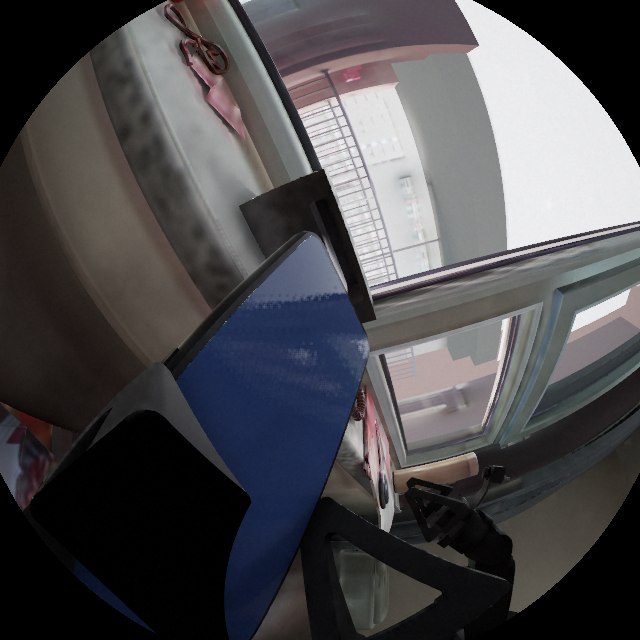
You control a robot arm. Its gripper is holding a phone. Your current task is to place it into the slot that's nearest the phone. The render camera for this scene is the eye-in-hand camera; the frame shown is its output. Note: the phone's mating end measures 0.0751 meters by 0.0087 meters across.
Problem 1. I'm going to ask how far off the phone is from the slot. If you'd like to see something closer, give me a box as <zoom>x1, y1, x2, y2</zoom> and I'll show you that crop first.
<zoom>130, 180, 500, 550</zoom>
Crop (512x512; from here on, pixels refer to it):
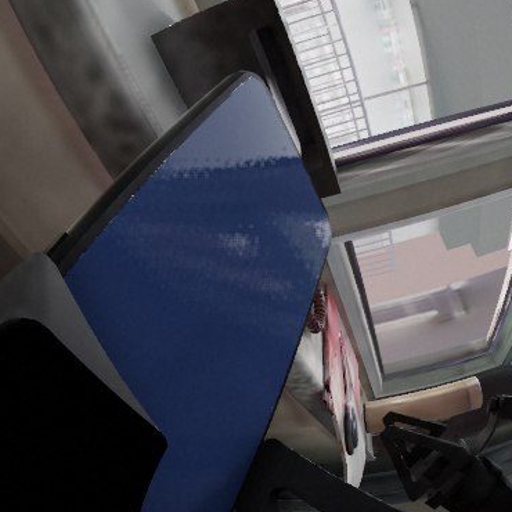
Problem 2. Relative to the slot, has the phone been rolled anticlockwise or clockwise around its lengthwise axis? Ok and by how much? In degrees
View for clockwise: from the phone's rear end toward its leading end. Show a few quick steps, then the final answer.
Across its leading end, its midline runs from x=251, y=75 to x=323, y=223
Matched to the slot, that would run from x=259, y=73 to x=316, y=224
So it's rolled about 6° anticlockwise
=> 6° anticlockwise
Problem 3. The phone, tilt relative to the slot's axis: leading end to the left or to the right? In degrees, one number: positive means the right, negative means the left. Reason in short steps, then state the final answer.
Leading end at x=292, y=157
50 mm back along its center line: x=237, y=263
If it were straight, that would be at x=293, y=262
The difference has a component of 57.3 px to the left
At about 3.94 px/mm, that's 57.3 / 3.94 = 14.5 mm
Its rear end leans asin(14.5 / 50) = 17° that way, so its leading end points to the right
=> 17
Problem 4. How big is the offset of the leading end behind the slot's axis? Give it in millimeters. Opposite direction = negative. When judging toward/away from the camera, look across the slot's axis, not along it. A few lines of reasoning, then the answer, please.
Leading end at x=292, y=157, slot at x=289, y=104
Gap along the axis ≈ 42.5 mm
Pushed straight in, it lands at x=290, y=111
Its miss has a component of 7.1 px away from the viewer
Scale that way ≈ 1.95 px/mm
Offset = 7.1 / 1.95 = 3.6 mm
=> 3.6
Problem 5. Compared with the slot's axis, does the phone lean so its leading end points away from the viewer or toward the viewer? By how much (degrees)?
3° toward
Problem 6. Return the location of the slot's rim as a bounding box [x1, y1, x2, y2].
[250, 24, 321, 170]
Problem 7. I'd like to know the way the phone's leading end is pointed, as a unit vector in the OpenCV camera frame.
[0.34, -0.62, 0.70]
